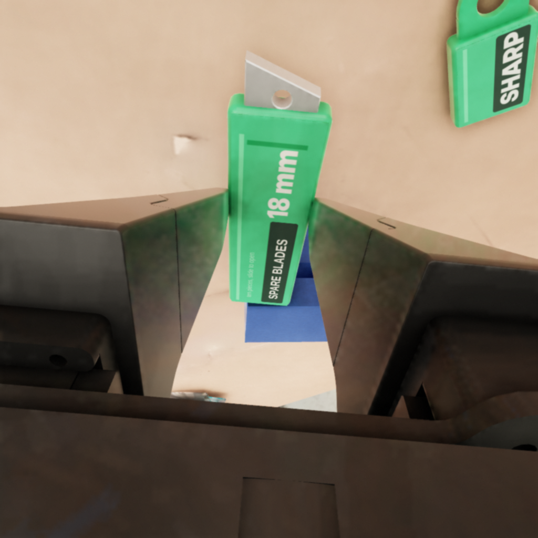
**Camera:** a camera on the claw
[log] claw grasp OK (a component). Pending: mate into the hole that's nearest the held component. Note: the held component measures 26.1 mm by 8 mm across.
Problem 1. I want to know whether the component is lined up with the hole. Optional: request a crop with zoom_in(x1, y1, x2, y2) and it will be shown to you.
zoom_in(100, 70, 410, 380)
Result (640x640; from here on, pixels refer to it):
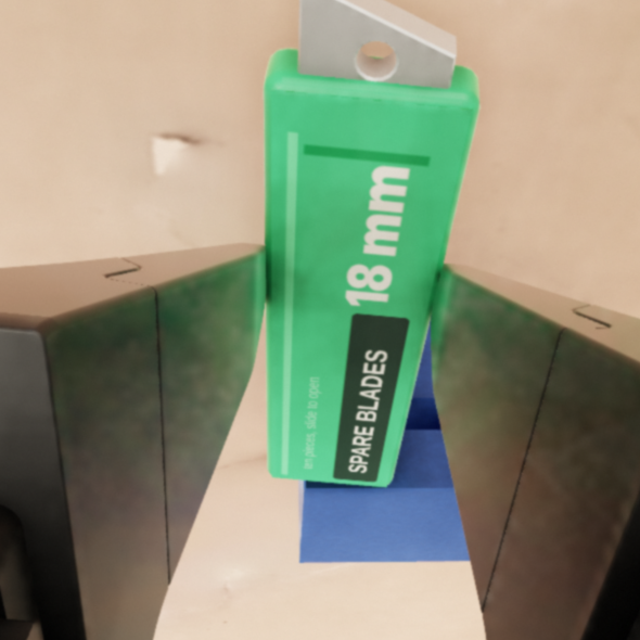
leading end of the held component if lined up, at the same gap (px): (396, 410)
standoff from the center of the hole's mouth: 1.1 mm
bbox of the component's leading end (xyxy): [268, 449, 390, 489]
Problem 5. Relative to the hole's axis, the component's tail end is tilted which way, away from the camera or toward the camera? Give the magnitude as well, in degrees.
0°
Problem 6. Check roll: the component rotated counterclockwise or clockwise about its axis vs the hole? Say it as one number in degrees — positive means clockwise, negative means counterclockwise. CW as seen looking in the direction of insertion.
6
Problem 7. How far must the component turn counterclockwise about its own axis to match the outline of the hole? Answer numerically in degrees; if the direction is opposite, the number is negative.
6
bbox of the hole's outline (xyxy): [335, 397, 458, 430]
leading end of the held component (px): (330, 469)
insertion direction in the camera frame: [-0.08, 0.58, 0.81]
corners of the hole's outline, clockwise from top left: (335, 397), (453, 398), (458, 430), (336, 429)
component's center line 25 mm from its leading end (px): (337, 400)
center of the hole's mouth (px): (396, 413)
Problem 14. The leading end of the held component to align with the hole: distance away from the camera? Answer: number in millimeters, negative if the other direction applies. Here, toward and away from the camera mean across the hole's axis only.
17.9
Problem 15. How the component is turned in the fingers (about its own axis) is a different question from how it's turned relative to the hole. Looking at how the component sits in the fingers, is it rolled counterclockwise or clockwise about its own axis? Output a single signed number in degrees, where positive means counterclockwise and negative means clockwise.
0
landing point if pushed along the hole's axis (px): (329, 472)
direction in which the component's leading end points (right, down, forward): [-0.08, 0.57, 0.82]
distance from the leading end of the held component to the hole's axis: 21.6 mm
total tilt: 0°
